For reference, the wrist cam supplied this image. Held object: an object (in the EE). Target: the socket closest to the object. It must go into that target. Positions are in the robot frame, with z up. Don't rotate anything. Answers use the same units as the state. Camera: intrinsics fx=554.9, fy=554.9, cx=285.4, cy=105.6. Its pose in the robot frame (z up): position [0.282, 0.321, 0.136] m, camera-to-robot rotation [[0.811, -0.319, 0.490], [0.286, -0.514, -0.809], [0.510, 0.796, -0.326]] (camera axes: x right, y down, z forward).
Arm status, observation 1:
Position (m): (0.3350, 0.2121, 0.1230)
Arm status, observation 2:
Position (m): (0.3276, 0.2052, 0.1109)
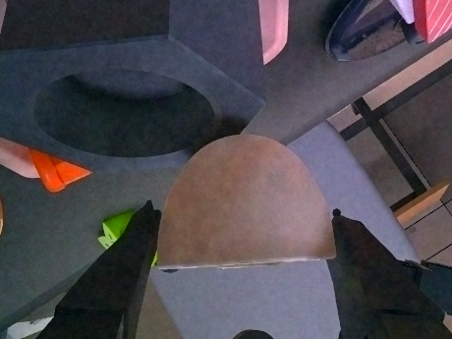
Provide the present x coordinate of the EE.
0.3276
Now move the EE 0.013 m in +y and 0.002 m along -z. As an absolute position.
(0.3276, 0.2182, 0.1089)
